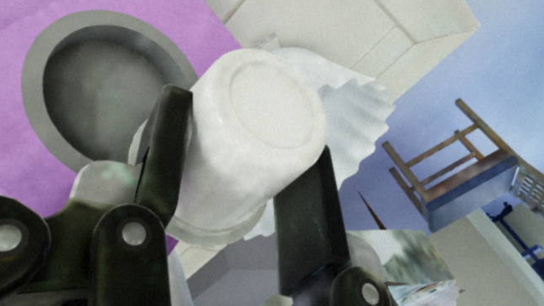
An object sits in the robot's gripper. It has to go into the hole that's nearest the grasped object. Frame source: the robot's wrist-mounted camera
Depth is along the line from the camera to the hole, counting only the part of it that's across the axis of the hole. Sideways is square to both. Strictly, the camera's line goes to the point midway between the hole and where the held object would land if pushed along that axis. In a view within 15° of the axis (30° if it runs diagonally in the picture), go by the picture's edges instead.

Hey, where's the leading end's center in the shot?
[202, 171]
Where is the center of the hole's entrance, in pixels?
[125, 94]
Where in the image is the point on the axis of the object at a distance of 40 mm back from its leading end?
[264, 112]
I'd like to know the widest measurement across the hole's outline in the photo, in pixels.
161 px
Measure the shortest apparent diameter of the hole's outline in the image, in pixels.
133 px
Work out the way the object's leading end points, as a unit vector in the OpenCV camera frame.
[-0.47, 0.46, 0.75]
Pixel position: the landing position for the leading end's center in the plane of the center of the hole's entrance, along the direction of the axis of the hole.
[193, 175]
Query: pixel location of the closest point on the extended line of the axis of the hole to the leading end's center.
[132, 87]
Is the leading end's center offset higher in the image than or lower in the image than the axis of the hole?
Lower
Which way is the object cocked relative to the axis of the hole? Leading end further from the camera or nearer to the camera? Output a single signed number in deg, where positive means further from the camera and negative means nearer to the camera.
+1
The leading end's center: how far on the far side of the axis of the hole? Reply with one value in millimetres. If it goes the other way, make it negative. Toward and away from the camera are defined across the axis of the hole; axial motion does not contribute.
+4.3
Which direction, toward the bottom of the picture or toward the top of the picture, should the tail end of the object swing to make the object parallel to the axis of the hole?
Down
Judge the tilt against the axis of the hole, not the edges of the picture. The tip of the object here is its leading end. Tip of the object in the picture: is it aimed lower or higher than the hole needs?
lower
